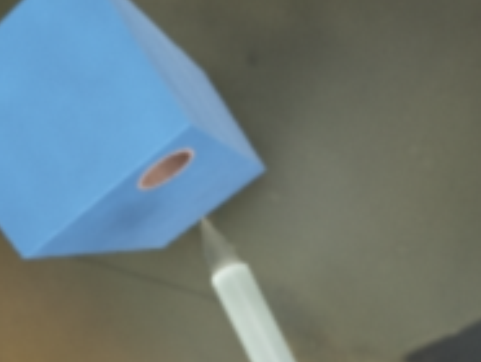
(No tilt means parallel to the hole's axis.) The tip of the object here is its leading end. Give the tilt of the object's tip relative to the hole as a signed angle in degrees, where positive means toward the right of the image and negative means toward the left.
+7°
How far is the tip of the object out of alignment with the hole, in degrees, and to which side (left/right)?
7 degrees, right
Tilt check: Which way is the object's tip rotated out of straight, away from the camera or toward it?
The tip is rotated 15° away from the camera.
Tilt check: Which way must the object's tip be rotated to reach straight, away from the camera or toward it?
The tip must be rotated 15° toward the camera.
